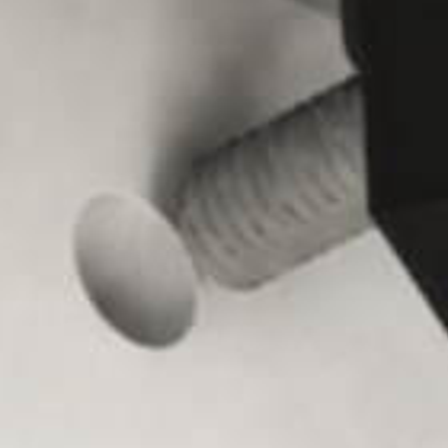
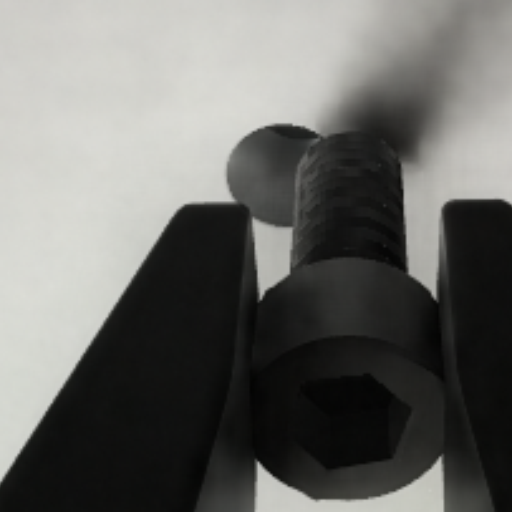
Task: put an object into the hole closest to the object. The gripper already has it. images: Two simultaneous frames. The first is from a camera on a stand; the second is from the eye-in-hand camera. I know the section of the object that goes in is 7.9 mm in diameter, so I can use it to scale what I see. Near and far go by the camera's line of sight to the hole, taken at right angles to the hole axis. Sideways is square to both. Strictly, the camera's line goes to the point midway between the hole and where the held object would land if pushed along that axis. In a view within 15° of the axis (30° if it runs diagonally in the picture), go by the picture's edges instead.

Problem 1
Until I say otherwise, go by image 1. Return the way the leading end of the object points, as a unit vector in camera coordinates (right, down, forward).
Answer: [-0.70, 0.33, 0.64]
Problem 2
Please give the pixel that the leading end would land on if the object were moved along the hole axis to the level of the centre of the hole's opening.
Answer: (193, 241)
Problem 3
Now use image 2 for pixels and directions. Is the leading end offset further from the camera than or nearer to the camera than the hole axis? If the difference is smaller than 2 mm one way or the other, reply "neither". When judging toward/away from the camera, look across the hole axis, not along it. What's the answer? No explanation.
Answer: nearer
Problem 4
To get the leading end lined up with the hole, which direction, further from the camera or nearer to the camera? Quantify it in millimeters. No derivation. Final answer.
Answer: 3 mm further
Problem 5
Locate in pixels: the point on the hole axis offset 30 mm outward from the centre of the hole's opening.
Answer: (237, 440)
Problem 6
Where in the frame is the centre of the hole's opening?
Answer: (286, 177)
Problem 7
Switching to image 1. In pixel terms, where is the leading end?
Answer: (222, 225)
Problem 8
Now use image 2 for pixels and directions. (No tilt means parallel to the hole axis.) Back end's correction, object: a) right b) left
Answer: b
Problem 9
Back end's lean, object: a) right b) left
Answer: a
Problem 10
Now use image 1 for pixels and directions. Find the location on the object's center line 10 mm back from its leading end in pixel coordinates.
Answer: (352, 157)
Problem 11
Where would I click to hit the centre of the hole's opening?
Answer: (137, 269)
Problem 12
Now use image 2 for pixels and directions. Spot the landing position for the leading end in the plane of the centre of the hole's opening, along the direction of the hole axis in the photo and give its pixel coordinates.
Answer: (351, 157)
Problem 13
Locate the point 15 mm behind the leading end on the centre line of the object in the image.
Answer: (348, 289)
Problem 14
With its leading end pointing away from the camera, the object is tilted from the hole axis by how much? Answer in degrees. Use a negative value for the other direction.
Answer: +1
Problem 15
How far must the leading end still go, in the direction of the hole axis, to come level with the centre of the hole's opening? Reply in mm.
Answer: 2 mm
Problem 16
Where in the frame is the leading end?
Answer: (349, 173)
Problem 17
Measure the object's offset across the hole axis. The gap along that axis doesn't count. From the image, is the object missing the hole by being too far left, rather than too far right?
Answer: No
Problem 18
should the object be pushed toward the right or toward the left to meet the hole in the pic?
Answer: toward the left
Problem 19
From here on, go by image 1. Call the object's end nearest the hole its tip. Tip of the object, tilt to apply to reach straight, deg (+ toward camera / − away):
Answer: -3°
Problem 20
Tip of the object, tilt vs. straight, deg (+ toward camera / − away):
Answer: 3°
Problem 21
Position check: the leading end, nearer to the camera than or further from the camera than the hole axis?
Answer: further
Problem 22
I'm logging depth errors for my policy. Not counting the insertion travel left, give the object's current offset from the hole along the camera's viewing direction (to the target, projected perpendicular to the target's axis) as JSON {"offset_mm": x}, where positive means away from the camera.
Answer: {"offset_mm": 5}
